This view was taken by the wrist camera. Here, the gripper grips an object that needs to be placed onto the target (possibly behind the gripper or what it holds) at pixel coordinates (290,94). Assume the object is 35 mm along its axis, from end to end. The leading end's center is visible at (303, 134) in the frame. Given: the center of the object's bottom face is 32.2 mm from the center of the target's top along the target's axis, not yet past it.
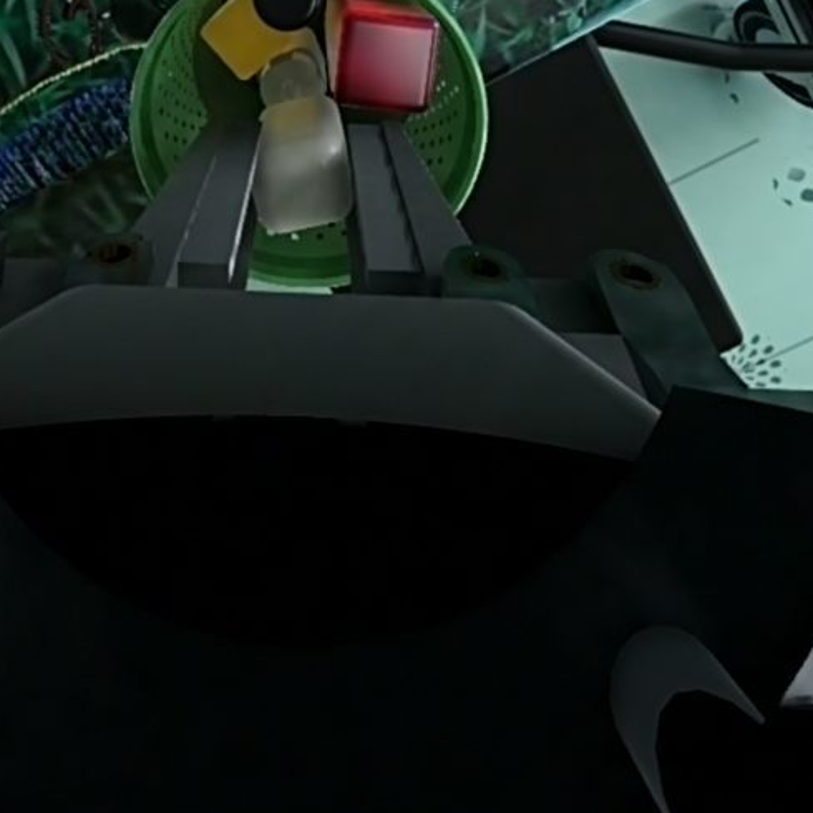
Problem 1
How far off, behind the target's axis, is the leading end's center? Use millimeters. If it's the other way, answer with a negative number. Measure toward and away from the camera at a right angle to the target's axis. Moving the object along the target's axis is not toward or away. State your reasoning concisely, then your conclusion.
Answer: Leading end at (303, 134), target at (290, 94)
Gap along the axis ≈ 32.2 mm
Pushed straight on, it lands at (304, 94)
Its miss has a component of 1.4 px toward the viewer
Scale that way ≈ 2.96 px/mm
Offset = 1.4 / 2.96 = 0.5 mm
So: -0.5
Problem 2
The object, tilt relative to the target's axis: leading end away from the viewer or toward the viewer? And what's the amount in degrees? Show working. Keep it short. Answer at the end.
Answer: Leading end at (303, 134)
30 mm back along its center line: (301, 183)
If it were straight, that would be at (301, 189)
The difference has a component of 6.0 px toward the viewer
At about 4.22 px/mm, that's 6.0 / 4.22 = 1.4 mm
Its tail end leans asin(1.4 / 30) = 3° that way, so its leading end points away from the viewer
So: Away, 3°
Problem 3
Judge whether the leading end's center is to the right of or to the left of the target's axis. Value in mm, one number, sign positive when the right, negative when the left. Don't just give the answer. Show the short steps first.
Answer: Leading end at (303, 134), target at (290, 94)
Gap along the axis ≈ 32.2 mm
Pushed straight on, it lands at (304, 94)
Its miss has a component of 13.9 px to the right
Scale that way ≈ 3.09 px/mm
Offset = 13.9 / 3.09 = 4.5 mm
So: +4.5
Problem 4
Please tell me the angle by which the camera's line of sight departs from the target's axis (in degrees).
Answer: 20°
